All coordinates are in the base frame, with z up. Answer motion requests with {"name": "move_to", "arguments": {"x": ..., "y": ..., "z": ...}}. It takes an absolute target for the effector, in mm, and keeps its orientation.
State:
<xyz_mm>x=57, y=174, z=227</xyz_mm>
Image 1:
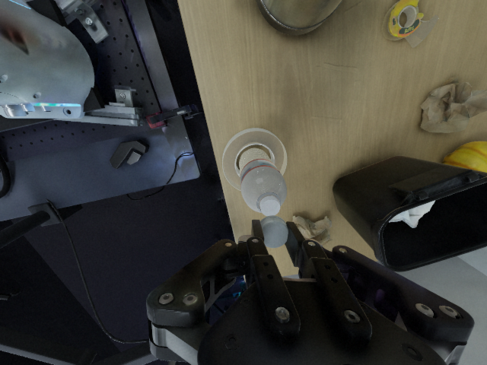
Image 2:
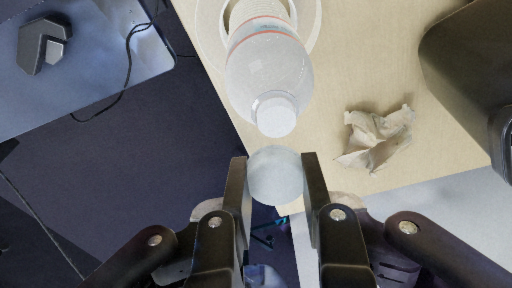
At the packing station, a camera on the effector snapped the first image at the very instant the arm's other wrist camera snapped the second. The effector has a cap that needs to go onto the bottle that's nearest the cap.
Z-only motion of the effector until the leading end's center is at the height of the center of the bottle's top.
{"name": "move_to", "arguments": {"x": 57, "y": 174, "z": 193}}
